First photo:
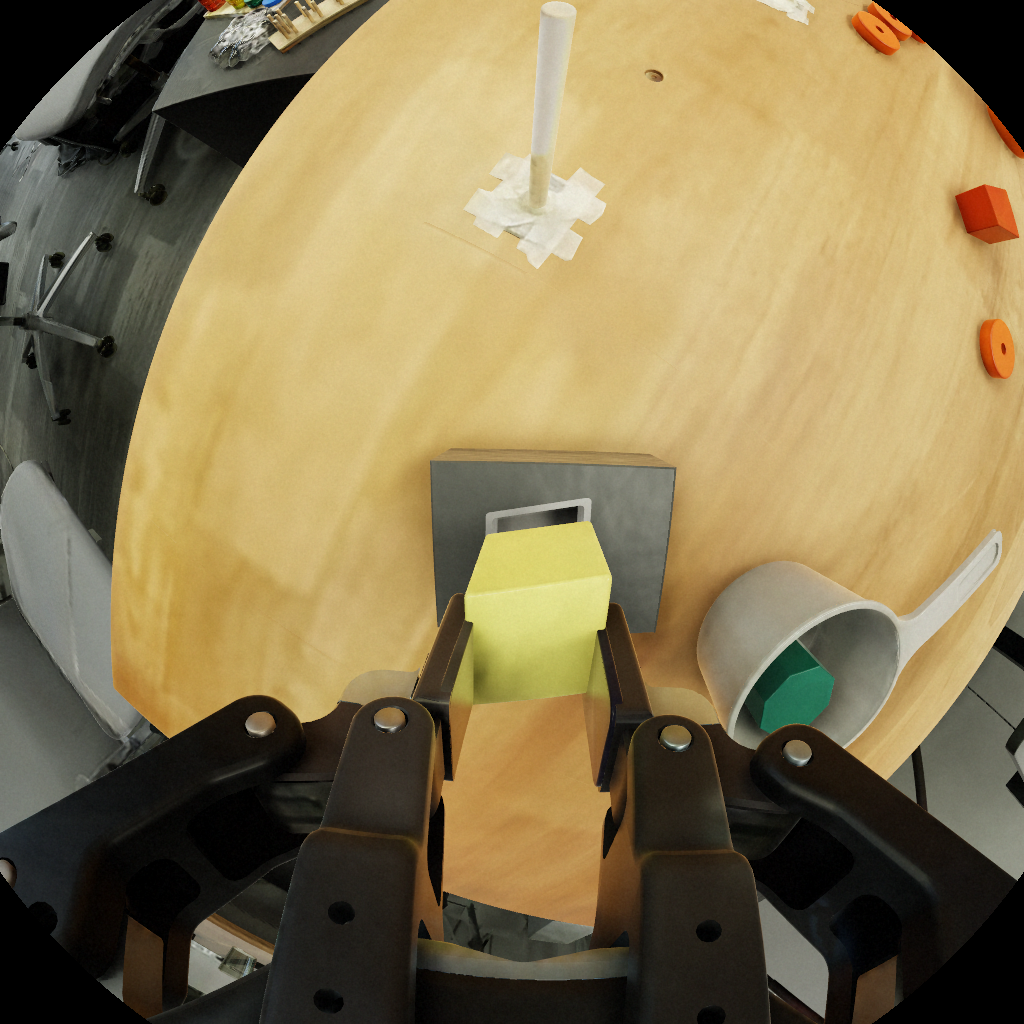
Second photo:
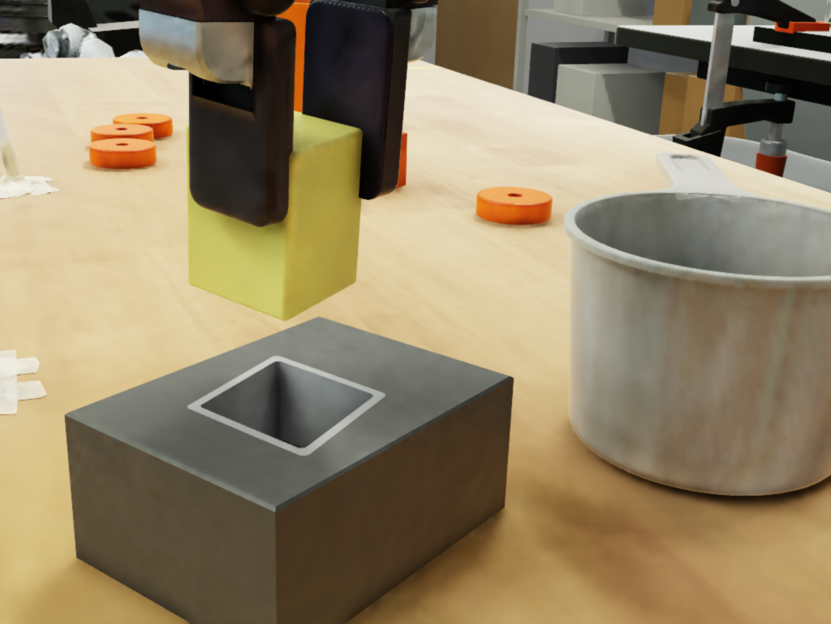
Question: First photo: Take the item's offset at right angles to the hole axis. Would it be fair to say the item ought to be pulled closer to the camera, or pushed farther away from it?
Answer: pushed

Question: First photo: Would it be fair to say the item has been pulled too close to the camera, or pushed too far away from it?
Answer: pulled

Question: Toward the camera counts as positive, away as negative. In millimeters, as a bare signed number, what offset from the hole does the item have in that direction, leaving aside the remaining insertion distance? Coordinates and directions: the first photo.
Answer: 4

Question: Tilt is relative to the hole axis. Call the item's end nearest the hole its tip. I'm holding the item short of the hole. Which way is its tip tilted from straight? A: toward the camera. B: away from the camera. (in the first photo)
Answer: A
